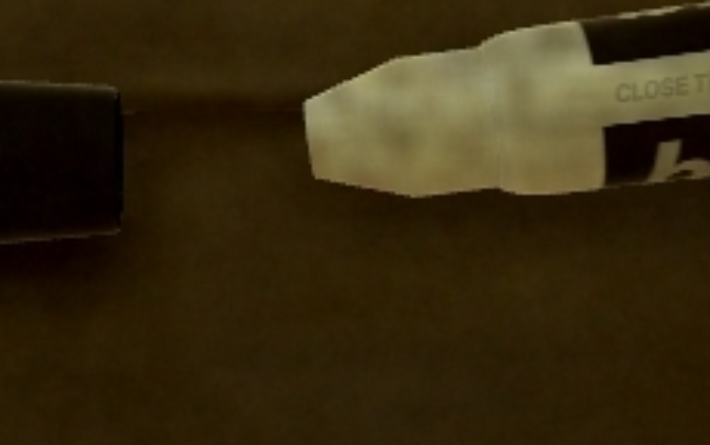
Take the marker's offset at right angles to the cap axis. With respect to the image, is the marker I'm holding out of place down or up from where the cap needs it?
up
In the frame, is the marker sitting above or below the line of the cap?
Above
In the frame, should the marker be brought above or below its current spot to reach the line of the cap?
Below
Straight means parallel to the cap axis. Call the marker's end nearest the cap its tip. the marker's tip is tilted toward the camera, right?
no
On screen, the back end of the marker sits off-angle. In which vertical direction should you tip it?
Down
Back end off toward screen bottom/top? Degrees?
Toward screen top, 6°
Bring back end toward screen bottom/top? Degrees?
Toward screen bottom, 6°
